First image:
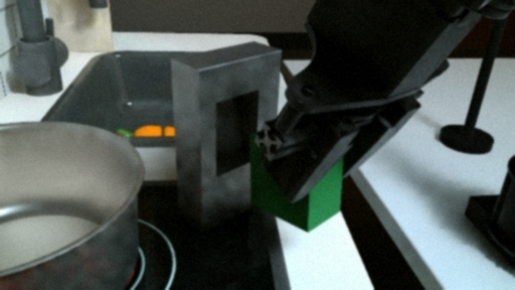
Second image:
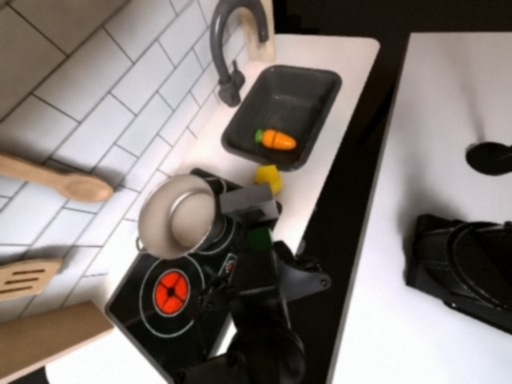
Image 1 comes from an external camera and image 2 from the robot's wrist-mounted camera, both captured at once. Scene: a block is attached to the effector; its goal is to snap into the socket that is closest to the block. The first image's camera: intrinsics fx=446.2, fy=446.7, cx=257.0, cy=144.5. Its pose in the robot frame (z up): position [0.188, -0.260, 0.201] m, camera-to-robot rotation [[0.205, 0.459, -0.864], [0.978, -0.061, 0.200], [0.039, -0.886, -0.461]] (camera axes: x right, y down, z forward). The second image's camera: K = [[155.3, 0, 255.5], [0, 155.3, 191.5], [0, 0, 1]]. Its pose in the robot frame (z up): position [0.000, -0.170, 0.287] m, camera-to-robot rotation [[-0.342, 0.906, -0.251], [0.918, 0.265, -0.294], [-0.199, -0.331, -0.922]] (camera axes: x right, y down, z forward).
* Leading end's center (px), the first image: (267, 162)
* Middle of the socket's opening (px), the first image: (237, 133)
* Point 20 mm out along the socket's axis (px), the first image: (264, 147)
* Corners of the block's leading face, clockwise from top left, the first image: (249, 134), (284, 120), (283, 186), (250, 204)
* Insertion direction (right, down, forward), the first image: [-0.70, -0.36, 0.62]
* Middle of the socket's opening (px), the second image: (252, 215)
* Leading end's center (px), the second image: (260, 231)
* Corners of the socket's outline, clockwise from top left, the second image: (236, 214), (261, 208), (266, 215), (246, 220)
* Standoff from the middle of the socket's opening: 19.6 mm
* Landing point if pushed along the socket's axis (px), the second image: (257, 216)
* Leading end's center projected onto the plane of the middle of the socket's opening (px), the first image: (242, 148)
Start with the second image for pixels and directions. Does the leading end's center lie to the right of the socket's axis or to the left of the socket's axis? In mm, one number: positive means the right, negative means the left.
5.2
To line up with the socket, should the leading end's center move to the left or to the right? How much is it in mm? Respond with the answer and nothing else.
Left, 5.2 mm
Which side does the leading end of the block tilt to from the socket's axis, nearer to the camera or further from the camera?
Further
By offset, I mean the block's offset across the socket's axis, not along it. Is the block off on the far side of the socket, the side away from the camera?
Yes
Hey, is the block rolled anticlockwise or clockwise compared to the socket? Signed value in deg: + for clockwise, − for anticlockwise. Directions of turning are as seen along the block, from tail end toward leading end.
0.9
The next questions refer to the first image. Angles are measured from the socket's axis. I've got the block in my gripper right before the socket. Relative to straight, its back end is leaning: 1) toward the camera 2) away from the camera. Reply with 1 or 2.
1
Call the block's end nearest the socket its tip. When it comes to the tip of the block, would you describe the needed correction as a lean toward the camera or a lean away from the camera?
Toward
